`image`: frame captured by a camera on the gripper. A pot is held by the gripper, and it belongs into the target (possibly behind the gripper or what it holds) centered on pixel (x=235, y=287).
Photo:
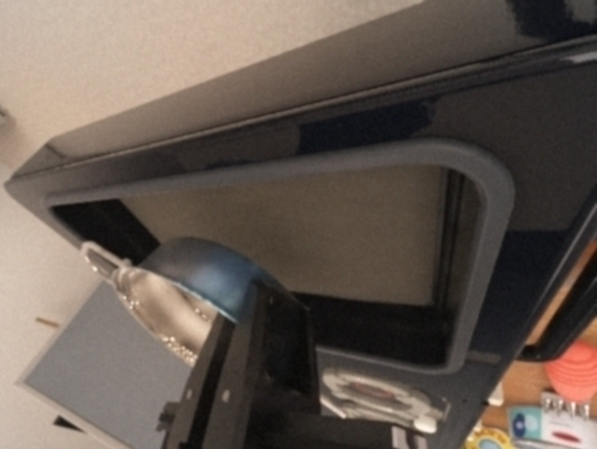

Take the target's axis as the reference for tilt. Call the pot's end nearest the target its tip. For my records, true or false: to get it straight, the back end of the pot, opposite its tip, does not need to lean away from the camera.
False

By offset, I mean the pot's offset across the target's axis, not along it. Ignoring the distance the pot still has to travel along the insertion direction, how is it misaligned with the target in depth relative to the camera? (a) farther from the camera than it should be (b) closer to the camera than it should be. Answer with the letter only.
b

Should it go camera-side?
No.

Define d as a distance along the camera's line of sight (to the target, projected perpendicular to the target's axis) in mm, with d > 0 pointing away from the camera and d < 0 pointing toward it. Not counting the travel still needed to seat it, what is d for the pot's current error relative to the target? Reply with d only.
-8

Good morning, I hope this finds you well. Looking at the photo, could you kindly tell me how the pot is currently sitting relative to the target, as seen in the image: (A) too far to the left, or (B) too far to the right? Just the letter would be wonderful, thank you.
B

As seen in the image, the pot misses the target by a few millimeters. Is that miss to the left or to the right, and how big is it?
To the right, 2 mm

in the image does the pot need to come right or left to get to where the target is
left

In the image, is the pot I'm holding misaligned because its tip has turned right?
Yes

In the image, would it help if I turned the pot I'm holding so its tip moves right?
No
